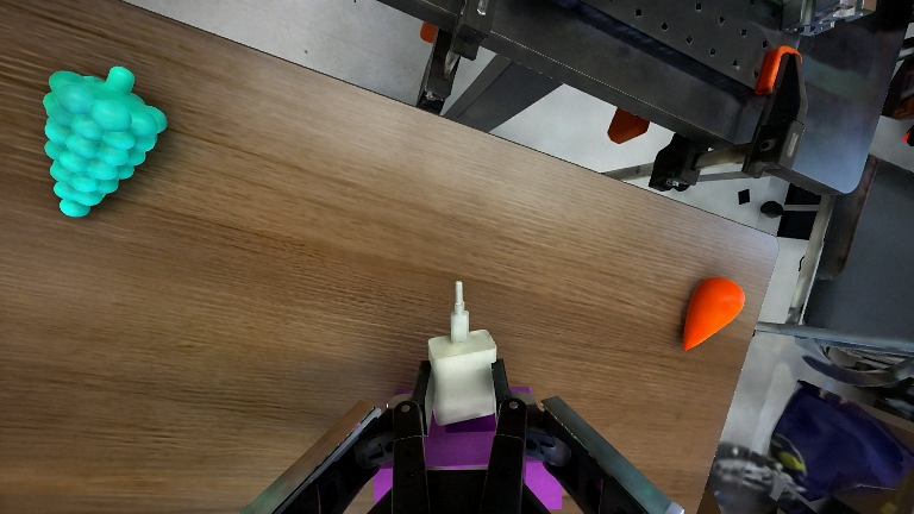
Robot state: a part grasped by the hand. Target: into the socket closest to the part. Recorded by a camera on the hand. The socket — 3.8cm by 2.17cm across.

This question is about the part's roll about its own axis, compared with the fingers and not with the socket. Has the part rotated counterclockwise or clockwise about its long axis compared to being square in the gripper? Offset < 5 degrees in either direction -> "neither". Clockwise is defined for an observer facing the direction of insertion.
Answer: counterclockwise
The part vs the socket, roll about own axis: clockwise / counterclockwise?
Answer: counterclockwise
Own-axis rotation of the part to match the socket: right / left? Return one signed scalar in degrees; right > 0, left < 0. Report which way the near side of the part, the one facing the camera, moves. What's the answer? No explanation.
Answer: -12.2
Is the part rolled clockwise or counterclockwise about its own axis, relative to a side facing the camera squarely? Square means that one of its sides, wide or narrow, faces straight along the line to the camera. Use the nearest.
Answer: counterclockwise
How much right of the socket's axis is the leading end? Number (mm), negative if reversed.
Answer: -6.9
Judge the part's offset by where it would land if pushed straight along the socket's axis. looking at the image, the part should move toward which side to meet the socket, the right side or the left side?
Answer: the right side
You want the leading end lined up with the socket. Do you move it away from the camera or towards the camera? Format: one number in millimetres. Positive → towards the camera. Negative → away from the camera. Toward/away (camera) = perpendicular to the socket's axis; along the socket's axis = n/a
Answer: -1.7
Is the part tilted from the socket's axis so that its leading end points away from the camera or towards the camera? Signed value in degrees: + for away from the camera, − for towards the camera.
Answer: +13.1
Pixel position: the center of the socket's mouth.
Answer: (474, 420)
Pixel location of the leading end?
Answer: (463, 418)
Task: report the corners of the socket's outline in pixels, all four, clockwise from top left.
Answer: (444, 411), (501, 409), (506, 430), (444, 433)
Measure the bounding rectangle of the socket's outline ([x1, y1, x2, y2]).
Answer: [444, 409, 506, 433]
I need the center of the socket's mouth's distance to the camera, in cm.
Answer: 23.9 cm
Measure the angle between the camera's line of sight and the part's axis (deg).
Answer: 43.4 degrees
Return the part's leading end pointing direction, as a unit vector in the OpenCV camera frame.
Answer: [0.02, 0.93, 0.36]
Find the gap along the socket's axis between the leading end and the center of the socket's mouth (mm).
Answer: 2.7 mm
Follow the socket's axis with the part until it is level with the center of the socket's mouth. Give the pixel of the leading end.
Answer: (463, 422)
